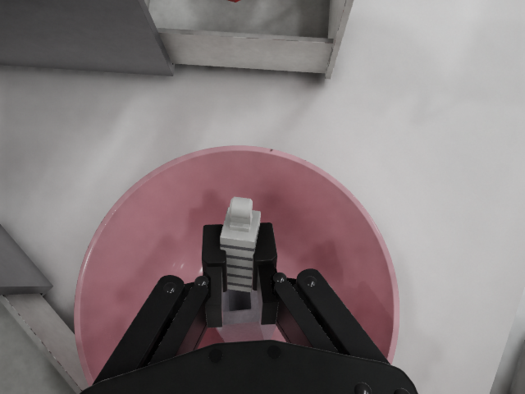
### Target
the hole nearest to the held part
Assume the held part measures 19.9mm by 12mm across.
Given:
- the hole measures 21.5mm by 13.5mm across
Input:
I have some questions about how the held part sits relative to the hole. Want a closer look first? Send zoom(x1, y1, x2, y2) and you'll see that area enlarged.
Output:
zoom(120, 140, 340, 360)
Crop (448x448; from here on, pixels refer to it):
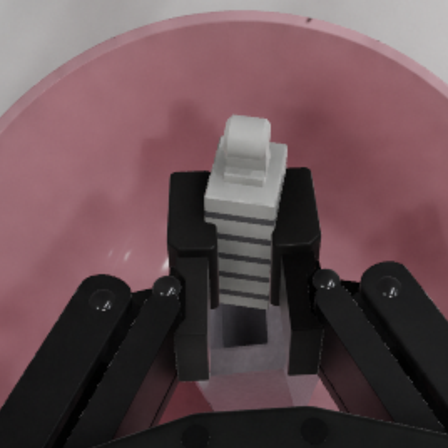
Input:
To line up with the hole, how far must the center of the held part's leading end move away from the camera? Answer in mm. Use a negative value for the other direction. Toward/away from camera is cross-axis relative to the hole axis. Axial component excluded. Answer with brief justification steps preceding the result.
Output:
Leading end at [246, 261], hole at [236, 302]
Gap along the axis ≈ 38.6 mm
Pushed straight in, it lands at [266, 331]
Its miss has a component of 37.2 px closer to the camera
Scale that way ≈ 4.05 px/mm
Offset = 37.2 / 4.05 = 9.2 mm
So: 9.2
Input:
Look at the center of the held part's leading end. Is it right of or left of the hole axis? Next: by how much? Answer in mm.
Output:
right, 4.6 mm
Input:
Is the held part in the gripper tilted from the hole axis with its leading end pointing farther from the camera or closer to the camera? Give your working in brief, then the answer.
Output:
Leading end at [246, 261]
30 mm back along its center line: [247, 161]
If it were straight, that would be at [223, 186]
The difference has a component of 18.0 px farther from the camera
At about 5.12 px/mm, that's 18.0 / 5.12 = 3.5 mm
Its rear end leans asin(3.5 / 30) = 7° that way, so its leading end points closer to the camera
So: closer
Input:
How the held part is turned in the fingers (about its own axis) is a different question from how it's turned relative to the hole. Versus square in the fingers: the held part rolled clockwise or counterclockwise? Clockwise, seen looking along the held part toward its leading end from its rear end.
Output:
clockwise
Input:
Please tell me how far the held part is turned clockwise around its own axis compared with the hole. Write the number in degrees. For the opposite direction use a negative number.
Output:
12
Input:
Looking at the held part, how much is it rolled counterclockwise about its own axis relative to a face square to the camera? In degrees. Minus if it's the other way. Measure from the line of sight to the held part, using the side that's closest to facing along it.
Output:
-9
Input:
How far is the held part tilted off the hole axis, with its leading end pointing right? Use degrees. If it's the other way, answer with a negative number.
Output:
-10
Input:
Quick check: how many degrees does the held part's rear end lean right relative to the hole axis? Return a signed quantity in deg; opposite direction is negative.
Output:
10
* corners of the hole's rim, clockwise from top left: [207, 263], [262, 257], [268, 343], [209, 349]
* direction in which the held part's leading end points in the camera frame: [-0.04, 0.69, 0.73]
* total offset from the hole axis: 10.3 mm
